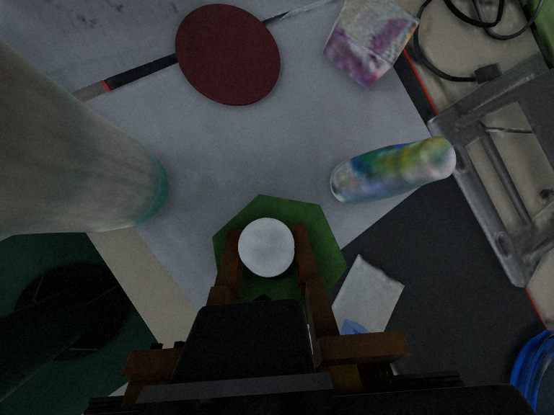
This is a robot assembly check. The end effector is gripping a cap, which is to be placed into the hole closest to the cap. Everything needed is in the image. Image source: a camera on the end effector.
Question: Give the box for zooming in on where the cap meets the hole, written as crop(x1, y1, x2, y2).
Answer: crop(210, 170, 340, 300)
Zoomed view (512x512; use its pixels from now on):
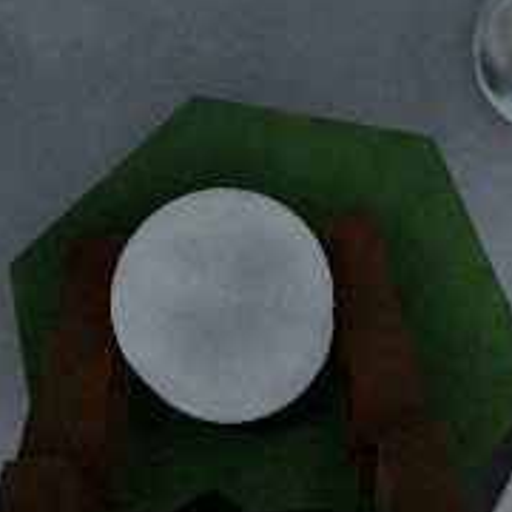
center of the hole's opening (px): (261, 319)
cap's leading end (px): (230, 314)
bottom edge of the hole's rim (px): (260, 434)
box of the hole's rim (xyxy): [153, 218, 370, 434]
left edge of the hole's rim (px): (153, 321)
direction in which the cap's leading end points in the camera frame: [0.05, 0.39, 0.92]

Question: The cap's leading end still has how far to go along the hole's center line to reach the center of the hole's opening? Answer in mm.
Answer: Hard to tell when looking along the axis: about 0 to 11 mm. A look from the side would settle it.
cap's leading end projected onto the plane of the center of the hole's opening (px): (236, 327)
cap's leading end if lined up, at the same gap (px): (257, 306)

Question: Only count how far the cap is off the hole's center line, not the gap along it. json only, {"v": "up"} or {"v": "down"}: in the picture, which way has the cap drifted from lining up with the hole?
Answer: {"v": "down"}

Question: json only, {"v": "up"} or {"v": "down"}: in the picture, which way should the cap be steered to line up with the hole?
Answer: {"v": "up"}

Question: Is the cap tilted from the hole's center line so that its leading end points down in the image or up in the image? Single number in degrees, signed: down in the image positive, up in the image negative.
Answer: -4
